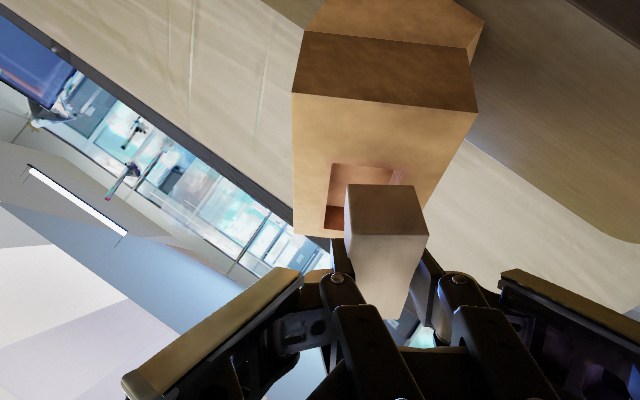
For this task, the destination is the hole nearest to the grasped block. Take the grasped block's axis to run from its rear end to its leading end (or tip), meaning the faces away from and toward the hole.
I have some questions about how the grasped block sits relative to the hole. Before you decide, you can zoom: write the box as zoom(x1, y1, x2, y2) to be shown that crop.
zoom(260, 70, 500, 310)
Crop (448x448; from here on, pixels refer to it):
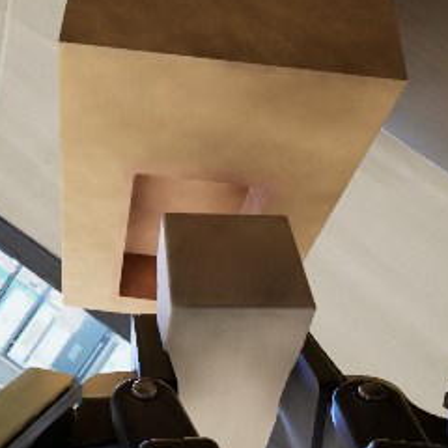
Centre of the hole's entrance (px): (183, 250)
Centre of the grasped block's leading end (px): (207, 302)
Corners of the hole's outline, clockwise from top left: (134, 172), (271, 188), (220, 308), (117, 296)
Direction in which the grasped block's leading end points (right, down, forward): [-0.01, -0.67, 0.74]
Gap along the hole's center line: 21.7 mm
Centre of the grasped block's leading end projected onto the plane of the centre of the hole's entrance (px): (209, 233)
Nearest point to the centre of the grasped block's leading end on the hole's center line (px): (179, 317)

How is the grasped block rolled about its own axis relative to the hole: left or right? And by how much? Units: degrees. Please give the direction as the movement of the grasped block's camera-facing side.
Left, 1°

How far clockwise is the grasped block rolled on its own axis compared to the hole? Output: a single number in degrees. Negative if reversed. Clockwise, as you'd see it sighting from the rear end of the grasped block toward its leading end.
-1

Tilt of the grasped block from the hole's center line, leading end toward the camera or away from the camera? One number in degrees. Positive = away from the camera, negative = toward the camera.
15

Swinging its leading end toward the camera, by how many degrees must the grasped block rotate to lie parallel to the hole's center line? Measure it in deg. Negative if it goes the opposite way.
15

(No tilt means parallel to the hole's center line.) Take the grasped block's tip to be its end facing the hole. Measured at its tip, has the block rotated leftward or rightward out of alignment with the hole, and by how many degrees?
Leftward, 8°

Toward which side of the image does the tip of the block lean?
Left

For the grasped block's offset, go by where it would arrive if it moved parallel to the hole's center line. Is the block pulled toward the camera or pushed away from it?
pulled

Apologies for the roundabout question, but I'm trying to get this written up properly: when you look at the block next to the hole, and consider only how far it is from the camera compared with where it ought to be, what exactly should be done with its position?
Move it farther from the camera
